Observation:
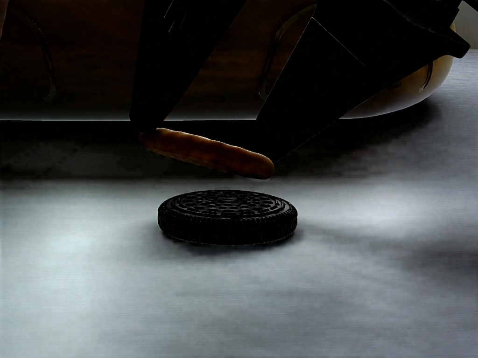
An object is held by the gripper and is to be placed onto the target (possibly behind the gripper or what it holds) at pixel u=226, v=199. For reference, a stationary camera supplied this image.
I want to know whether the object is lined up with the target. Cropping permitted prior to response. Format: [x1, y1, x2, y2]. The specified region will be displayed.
[100, 50, 340, 290]
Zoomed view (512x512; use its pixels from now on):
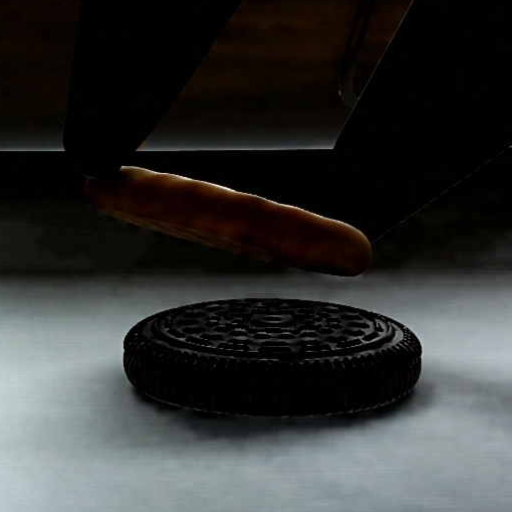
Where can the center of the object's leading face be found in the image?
[223, 243]
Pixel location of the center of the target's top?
[269, 319]
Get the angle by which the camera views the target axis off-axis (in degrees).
77
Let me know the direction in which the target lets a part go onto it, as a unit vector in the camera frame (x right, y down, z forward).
[-0.02, 0.98, 0.22]
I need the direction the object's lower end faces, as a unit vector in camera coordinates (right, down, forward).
[-0.26, 0.97, -0.05]
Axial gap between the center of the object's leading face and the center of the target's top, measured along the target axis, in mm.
9.1 mm
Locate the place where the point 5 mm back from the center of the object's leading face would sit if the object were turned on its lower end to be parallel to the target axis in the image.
[224, 211]
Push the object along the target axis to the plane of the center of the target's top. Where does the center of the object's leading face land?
[223, 303]
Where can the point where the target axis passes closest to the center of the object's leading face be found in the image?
[270, 259]
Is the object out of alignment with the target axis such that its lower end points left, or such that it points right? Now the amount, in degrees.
14° left
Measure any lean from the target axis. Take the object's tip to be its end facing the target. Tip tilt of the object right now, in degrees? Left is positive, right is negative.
+14°
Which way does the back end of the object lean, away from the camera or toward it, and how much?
Away from the camera, 15 degrees.
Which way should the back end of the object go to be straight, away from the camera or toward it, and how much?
Toward the camera, 15 degrees.
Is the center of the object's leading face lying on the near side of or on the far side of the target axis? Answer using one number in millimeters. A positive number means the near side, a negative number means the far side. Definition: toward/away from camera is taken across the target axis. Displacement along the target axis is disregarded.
-10.5
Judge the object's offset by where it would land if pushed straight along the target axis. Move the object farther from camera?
No
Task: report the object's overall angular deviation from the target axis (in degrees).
21
